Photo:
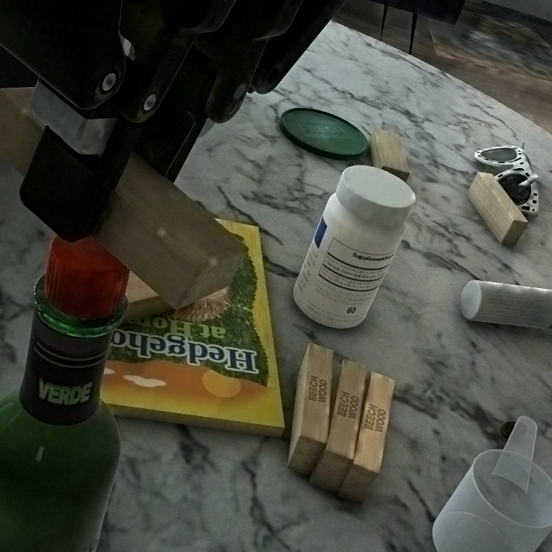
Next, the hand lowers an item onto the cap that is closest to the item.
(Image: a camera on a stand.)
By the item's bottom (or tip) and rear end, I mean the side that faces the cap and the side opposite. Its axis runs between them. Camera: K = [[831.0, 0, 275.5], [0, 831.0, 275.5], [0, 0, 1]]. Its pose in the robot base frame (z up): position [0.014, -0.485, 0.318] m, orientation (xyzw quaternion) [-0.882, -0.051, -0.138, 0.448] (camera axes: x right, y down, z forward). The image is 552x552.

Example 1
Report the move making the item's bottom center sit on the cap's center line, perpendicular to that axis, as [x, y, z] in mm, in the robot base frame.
[-0.4, 0.2, 0.0]
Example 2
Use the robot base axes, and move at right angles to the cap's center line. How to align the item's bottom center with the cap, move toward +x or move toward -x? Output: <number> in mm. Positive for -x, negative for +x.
0.4
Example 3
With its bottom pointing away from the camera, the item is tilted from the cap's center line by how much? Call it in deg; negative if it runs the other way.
-3
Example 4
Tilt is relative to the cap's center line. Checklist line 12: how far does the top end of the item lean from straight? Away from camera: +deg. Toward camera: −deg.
3°
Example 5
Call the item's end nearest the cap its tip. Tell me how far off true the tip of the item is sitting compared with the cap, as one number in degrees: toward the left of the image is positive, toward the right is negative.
13°
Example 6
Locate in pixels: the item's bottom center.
(100, 214)
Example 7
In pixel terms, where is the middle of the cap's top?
(92, 247)
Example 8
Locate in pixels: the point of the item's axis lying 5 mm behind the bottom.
(107, 199)
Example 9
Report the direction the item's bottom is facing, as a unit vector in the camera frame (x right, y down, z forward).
[-0.49, 0.74, 0.46]
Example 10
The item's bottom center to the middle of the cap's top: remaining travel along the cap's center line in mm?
11.9 mm
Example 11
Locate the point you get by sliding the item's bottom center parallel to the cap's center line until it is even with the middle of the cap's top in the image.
(93, 248)
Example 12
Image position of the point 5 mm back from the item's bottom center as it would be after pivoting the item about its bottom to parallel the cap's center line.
(103, 198)
